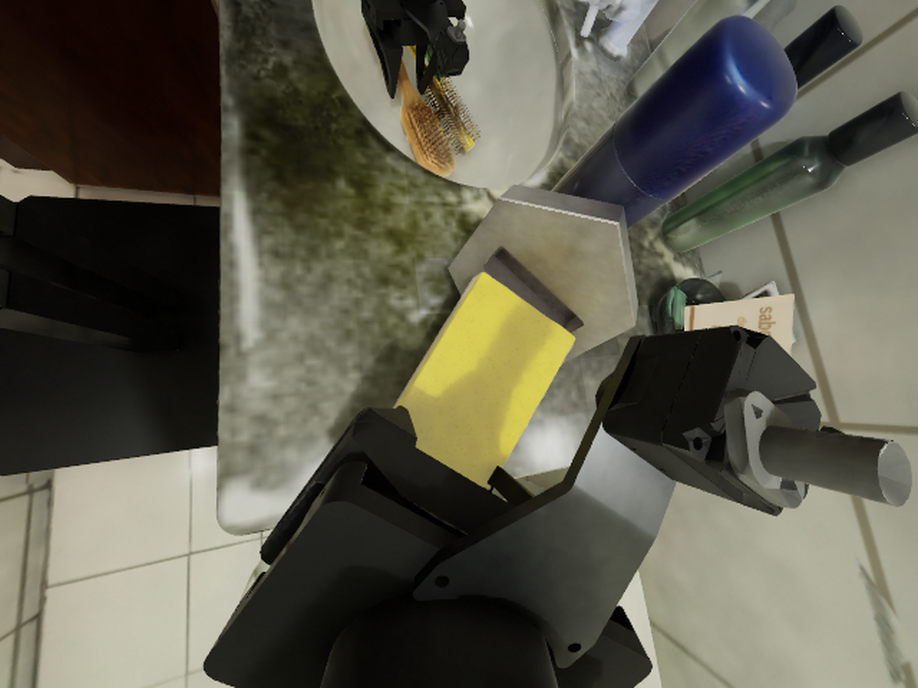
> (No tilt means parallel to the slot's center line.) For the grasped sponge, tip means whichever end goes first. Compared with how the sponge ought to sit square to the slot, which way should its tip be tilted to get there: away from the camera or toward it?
Away from the camera
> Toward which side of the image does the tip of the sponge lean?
Right
